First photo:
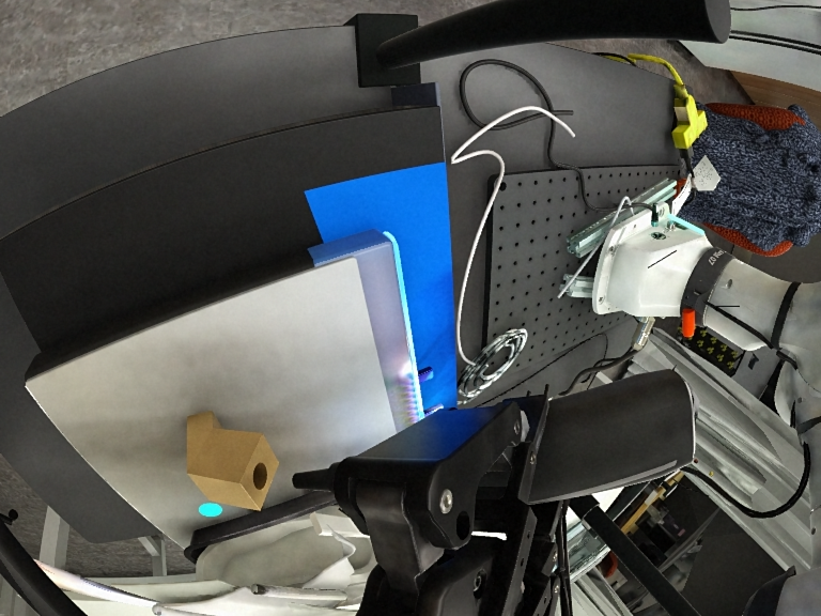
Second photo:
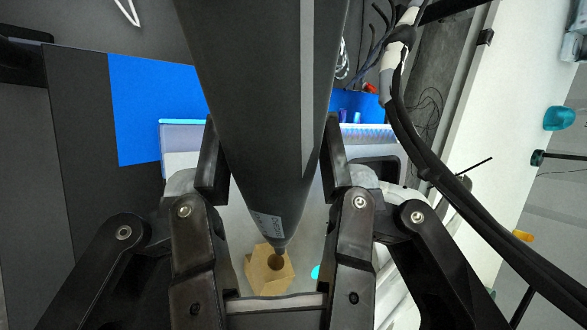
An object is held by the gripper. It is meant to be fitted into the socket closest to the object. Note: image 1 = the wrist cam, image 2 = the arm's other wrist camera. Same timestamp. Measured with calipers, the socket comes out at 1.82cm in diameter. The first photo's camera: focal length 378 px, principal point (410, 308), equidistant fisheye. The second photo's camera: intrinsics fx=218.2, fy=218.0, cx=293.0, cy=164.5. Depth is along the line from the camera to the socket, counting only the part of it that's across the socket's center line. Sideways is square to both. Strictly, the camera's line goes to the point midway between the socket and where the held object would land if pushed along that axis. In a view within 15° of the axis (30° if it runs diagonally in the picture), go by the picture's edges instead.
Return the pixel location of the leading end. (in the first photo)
(297, 480)
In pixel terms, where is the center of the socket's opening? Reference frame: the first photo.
(260, 476)
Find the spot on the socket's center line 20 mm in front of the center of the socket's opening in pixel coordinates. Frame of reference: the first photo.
(287, 479)
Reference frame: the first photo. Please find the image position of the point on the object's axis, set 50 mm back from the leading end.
(368, 477)
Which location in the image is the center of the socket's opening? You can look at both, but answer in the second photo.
(275, 261)
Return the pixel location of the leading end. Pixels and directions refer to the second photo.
(280, 250)
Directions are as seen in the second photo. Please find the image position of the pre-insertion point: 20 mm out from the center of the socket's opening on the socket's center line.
(280, 251)
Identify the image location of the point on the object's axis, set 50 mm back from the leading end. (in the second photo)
(278, 225)
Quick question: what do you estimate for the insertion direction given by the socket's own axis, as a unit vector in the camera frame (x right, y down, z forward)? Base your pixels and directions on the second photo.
[-0.27, 0.75, 0.60]
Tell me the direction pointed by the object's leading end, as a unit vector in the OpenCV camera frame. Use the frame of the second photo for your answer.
[-0.02, 0.67, 0.74]
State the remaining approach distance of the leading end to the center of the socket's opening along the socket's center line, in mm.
28.7 mm
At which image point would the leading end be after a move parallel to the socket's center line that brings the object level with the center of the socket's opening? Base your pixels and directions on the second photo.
(273, 264)
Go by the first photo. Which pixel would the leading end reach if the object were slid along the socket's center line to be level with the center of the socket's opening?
(257, 475)
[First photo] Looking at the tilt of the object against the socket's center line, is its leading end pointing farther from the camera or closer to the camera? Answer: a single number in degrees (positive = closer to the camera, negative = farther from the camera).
-15.6
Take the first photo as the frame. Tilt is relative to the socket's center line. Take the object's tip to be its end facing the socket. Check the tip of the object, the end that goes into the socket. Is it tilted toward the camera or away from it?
Away from it
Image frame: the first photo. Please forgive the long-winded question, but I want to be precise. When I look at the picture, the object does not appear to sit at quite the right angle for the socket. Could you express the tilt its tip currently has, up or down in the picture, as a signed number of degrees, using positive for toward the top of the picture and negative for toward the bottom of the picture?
-5.8°
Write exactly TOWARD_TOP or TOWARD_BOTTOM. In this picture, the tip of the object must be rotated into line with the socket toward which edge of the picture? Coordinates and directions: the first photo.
TOWARD_TOP
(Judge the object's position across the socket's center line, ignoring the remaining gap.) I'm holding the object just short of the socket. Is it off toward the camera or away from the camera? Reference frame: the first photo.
It's off toward the camera.
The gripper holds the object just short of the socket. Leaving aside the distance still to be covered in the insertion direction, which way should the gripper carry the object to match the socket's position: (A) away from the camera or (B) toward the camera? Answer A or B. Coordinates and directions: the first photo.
A
